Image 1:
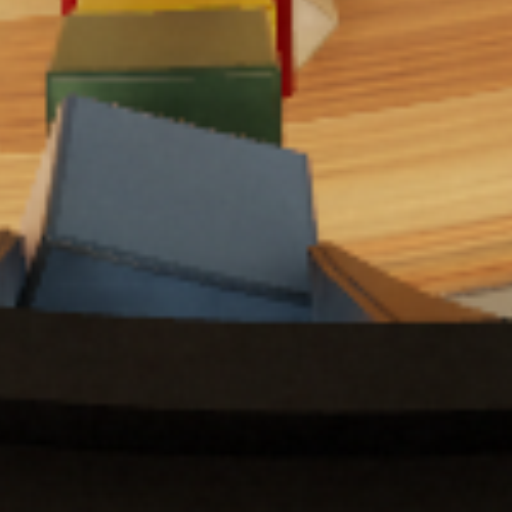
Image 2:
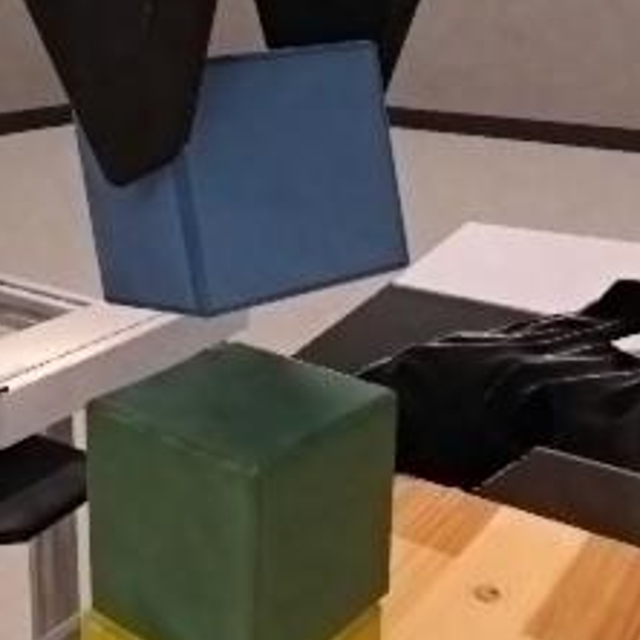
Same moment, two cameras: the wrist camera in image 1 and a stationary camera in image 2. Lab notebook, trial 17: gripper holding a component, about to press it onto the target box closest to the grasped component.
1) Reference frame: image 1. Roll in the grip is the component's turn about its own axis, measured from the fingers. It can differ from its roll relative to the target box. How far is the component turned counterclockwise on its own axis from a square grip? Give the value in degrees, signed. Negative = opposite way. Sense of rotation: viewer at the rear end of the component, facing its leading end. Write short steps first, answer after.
Across its leading end, its midline runs from (30, 189) to (269, 249)
Square in the fingers, that would run from (26, 213) to (275, 225)
So it's rolled about 15° clockwise
Answer: -15
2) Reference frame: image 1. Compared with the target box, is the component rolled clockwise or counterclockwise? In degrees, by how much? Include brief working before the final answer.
Across its leading end, its midline runs from (30, 189) to (269, 249)
Matched to the target box, that would run from (26, 220) to (275, 218)
So it's rolled about 19° clockwise
Answer: 19° clockwise
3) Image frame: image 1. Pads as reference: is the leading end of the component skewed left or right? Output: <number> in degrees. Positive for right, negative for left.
0
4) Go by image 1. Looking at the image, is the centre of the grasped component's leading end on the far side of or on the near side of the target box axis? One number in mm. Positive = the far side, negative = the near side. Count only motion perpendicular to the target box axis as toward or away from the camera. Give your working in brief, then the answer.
Image 1: leading end at (150, 221), target box at (166, 176)
Image 2: leading end at (251, 287), target box at (244, 394)
Let g be the gap along the axis, d the offset away from image 1's camera, and s the offset to the right in image 1
s ≈ -1.6 mm
In image 1 it looks 5.5 mm out along the axis: 0.37 g + 0.93 d + 0.01 s = 5.5
In image 2 it looks 13.1 mm out along the axis: 0.92 g + 0.29 d - 0.28 s = 13.1
Solving: g = 13.6 mm, d = 0.5 mm
Answer: 0.5
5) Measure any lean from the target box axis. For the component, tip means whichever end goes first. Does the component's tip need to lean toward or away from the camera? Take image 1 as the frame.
It needs to lean away from the camera.
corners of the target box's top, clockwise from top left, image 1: (43, 72), (280, 67), (286, 271), (54, 276)
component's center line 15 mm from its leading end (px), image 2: (231, 169)
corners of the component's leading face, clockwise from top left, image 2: (102, 306), (286, 263), (415, 267), (202, 321)
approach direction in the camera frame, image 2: [-0.01, 0.97, 0.22]
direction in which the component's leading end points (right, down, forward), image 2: [0.16, 0.99, 0.05]
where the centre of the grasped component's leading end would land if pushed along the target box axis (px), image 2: (250, 389)
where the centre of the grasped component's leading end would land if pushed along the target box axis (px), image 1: (153, 179)
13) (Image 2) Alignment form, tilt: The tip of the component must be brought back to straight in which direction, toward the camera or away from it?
The tip must be brought back 10° away from the camera.
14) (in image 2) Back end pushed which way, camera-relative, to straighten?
Toward the camera.
